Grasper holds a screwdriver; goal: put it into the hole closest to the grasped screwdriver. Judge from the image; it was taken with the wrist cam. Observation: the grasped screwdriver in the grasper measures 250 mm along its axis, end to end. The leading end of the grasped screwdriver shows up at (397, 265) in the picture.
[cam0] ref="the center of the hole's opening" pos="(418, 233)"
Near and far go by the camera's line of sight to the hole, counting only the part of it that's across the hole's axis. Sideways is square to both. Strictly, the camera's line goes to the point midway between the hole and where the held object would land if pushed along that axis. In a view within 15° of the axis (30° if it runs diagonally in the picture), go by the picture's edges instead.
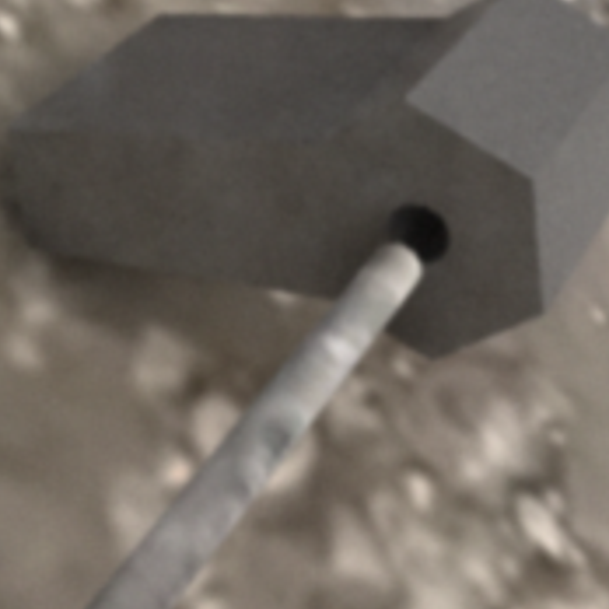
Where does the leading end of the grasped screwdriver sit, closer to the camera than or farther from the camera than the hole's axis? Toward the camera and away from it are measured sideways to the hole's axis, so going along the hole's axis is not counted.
farther
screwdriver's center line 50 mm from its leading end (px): (263, 431)
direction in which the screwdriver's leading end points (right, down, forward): [0.39, -0.33, 0.86]
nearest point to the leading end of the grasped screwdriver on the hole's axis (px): (410, 243)
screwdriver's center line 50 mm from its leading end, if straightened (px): (262, 432)
